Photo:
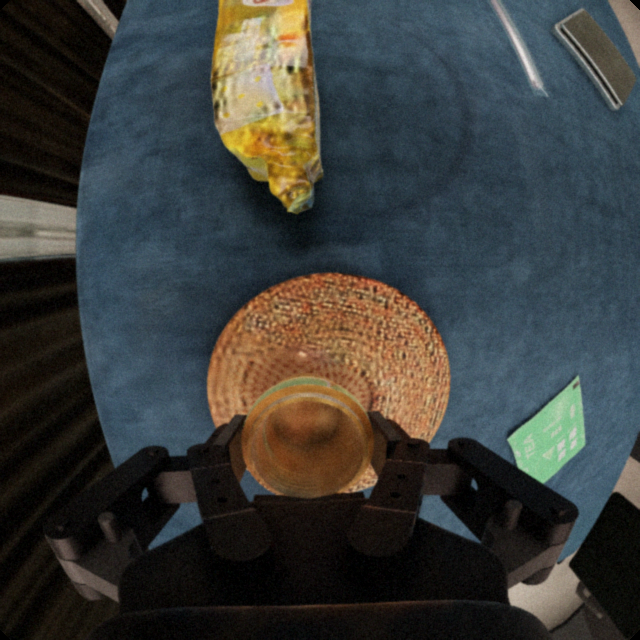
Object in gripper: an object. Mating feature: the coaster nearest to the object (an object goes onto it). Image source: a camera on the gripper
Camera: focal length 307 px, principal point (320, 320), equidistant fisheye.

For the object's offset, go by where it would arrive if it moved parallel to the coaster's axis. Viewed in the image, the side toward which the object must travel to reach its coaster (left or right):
Right

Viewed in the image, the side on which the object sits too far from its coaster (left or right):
Left

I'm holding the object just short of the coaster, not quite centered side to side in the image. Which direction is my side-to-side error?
Leftward.

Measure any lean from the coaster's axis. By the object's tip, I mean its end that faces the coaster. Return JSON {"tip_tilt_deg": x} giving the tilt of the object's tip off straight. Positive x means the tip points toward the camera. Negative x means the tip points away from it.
{"tip_tilt_deg": -8}

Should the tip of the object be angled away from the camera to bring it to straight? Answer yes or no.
no
